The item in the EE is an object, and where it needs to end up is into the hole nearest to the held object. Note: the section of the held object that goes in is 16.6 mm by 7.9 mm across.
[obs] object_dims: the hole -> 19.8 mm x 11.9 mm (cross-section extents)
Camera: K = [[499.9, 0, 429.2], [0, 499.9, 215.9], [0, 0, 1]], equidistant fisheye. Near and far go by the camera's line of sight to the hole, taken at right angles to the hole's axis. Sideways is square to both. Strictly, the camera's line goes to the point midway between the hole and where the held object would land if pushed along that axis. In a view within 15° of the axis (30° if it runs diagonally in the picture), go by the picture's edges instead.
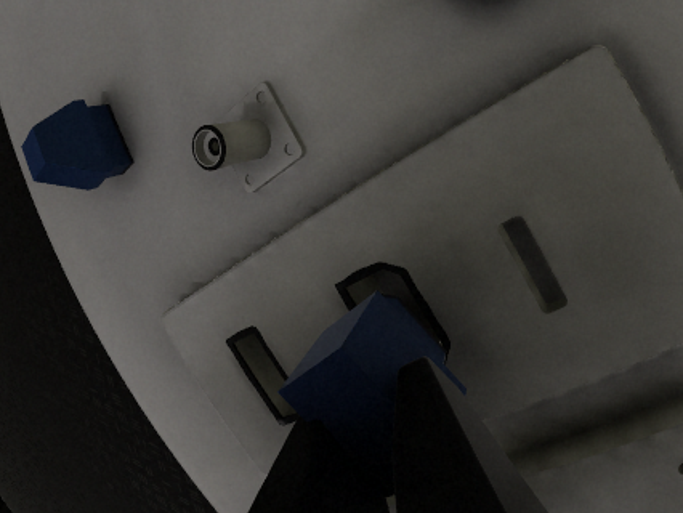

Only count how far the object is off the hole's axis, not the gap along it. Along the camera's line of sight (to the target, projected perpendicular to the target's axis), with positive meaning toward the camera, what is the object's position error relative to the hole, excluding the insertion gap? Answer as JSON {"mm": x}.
{"mm": 2.4}

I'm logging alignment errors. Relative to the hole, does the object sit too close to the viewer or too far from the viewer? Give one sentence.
It sits too close to the viewer.

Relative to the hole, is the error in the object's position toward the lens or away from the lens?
Toward the lens

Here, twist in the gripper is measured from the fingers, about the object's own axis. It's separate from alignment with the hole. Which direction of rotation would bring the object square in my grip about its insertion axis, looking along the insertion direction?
Clockwise

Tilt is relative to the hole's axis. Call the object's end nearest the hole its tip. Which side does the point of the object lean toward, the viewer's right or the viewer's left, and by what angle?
The viewer's left, 7.1°

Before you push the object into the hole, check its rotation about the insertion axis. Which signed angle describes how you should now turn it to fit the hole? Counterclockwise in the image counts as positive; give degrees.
-8.8°

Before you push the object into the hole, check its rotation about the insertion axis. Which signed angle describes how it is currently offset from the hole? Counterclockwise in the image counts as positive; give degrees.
+8.8°

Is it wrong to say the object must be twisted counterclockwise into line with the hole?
Yes

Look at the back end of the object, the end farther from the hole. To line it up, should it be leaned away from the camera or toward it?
Away

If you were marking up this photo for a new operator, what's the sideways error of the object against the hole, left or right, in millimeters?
Right, 2.7 mm
